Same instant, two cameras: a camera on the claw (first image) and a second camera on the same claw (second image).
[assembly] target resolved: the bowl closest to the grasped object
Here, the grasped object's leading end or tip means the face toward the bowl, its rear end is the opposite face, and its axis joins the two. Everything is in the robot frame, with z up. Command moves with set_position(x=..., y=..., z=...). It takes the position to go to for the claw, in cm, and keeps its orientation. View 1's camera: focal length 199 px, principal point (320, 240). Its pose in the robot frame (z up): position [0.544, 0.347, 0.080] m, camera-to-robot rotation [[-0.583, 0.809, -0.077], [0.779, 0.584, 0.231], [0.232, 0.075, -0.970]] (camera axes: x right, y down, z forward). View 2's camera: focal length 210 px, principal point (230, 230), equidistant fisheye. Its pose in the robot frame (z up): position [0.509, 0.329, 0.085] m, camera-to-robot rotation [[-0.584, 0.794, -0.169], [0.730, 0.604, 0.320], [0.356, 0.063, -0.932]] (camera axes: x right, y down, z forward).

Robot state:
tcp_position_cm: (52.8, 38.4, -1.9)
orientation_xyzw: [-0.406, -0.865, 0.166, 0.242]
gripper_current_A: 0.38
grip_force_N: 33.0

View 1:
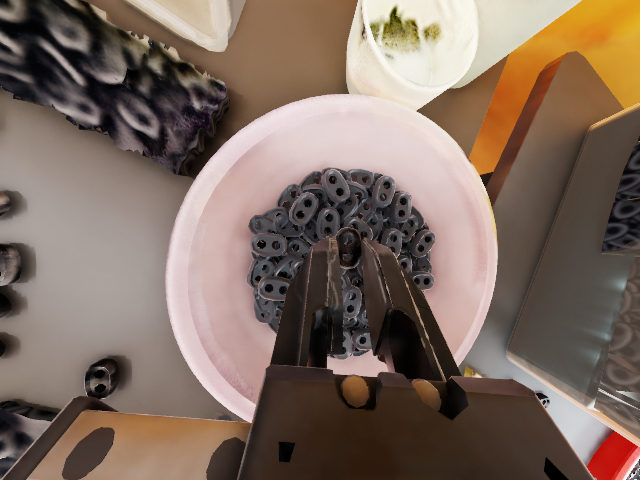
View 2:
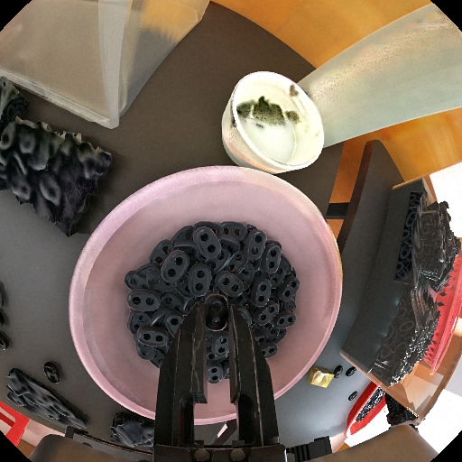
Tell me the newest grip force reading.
33.0 N
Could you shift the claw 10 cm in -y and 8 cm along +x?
set_position(x=60.8, y=28.4, z=-1.9)
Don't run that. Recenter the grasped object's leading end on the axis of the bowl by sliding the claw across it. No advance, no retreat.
set_position(x=53.2, y=40.3, z=-1.9)
